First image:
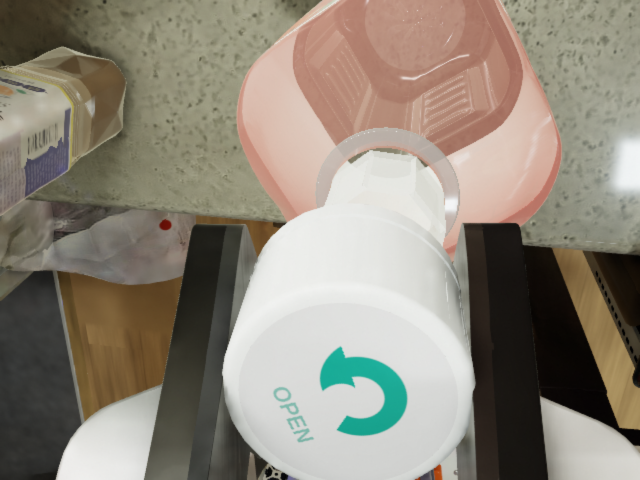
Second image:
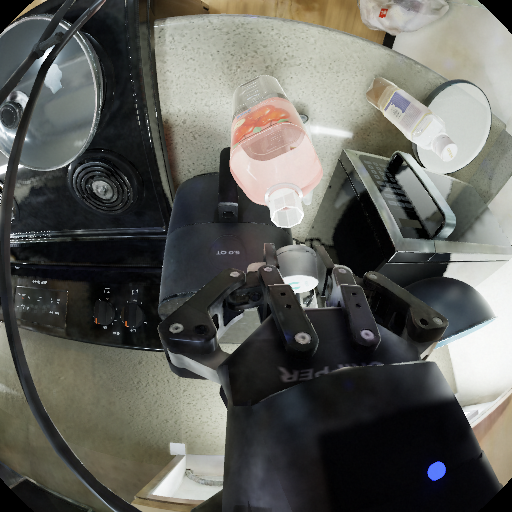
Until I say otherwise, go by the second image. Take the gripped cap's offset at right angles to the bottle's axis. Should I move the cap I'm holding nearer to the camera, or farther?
I should move it nearer.
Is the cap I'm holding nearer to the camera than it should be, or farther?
It's farther than it should be.
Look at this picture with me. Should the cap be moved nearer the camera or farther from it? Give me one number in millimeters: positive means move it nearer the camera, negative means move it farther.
+7.0 mm
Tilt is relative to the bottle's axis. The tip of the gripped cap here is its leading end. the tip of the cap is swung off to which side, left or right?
right
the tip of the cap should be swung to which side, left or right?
left
